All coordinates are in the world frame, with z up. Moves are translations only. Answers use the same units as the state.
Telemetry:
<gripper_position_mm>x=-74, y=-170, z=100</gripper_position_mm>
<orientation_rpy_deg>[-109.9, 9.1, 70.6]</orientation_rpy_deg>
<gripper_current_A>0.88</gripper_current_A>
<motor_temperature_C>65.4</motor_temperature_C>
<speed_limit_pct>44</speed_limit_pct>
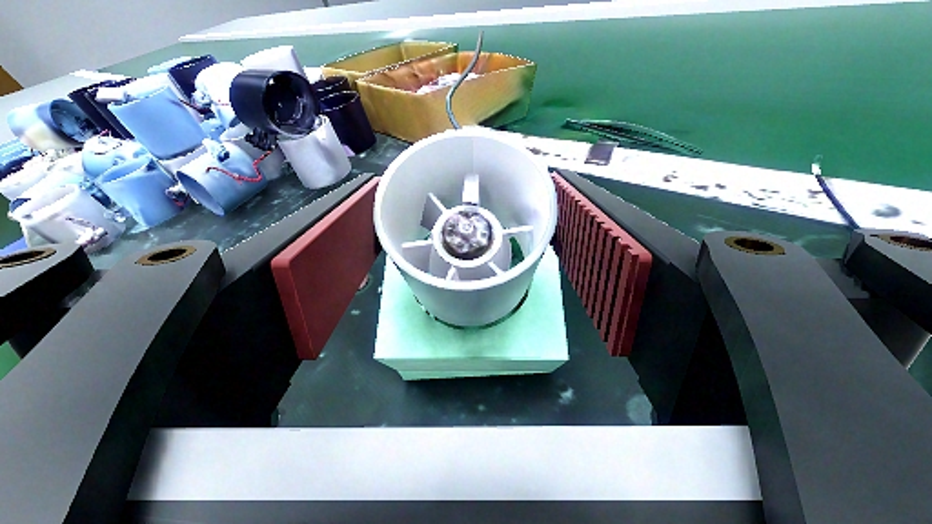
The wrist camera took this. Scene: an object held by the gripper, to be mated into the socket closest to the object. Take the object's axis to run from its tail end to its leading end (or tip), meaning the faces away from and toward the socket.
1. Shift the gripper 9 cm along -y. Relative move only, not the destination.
x=0, y=-90, z=0
